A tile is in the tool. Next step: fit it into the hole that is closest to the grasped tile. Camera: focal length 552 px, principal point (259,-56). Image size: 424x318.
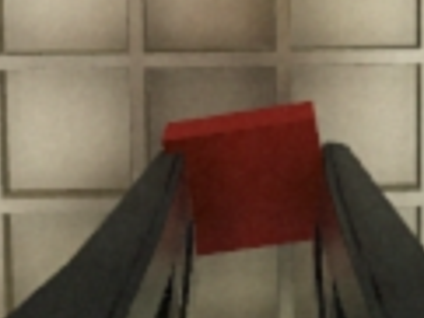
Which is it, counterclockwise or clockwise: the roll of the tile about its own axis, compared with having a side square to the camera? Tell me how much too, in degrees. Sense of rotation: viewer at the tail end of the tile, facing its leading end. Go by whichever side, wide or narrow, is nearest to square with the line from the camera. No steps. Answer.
11.0 degrees counterclockwise
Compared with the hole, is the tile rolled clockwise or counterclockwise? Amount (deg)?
9.6 degrees counterclockwise
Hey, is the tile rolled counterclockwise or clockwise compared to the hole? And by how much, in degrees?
9.6 degrees counterclockwise
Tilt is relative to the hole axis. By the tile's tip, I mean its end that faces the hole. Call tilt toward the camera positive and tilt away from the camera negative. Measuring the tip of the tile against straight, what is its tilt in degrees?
+17.0°
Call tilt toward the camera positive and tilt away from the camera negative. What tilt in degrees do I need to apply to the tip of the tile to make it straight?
-17.0°
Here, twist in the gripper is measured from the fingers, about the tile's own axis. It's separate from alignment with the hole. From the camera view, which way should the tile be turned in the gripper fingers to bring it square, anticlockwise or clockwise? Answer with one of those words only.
clockwise
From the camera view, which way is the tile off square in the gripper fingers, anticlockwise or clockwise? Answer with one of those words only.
anticlockwise
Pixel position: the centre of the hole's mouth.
(211,131)
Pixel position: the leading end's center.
(251,170)
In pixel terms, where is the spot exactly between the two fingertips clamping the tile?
(251,174)
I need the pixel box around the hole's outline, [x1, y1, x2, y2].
[144, 66, 276, 196]
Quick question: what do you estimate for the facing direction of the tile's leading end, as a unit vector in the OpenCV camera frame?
[0.00, -0.33, 0.94]
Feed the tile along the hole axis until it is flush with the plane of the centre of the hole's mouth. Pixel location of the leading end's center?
(252,134)
